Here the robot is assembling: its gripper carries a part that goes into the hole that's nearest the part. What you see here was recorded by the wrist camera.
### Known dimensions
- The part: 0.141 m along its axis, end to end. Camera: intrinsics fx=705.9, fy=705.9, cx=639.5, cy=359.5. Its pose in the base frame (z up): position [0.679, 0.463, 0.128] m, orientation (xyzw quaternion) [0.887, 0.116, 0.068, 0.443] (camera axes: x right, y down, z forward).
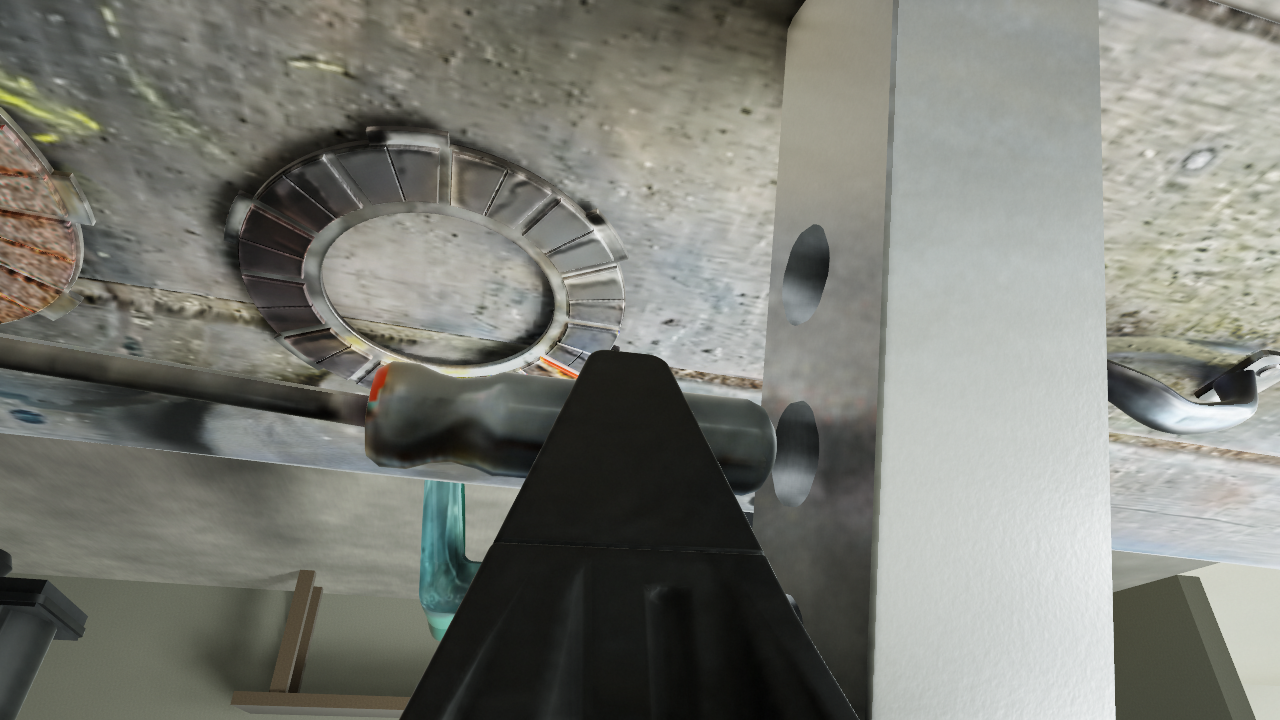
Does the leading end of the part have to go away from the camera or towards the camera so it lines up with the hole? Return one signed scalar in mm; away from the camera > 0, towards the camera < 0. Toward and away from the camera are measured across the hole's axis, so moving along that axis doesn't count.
-3.8

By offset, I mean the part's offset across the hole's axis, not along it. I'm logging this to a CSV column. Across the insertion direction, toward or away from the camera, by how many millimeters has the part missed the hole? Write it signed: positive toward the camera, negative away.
-3.8

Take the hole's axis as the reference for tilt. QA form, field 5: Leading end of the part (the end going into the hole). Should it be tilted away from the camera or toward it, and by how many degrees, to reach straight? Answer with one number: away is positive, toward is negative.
2°

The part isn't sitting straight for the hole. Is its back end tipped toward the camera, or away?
Away

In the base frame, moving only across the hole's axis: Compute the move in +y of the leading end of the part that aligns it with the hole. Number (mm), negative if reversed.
3.3

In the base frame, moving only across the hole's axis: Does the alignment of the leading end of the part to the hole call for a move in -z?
No

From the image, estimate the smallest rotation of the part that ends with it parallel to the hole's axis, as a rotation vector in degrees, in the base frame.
[0, 1, -1]

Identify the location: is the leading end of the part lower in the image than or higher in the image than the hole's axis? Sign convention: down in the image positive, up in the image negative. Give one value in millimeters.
0.2

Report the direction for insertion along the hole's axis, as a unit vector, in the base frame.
[1.00, 0.00, 0.00]
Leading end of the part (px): [765, 451]
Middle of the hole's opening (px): [793, 453]
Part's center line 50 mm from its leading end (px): [426, 408]
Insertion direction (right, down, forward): [0.96, 0.14, 0.22]
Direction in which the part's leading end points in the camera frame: [0.97, 0.14, 0.20]
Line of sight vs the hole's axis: 64°
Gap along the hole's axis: 2.7 mm
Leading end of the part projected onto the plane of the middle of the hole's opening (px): [782, 453]
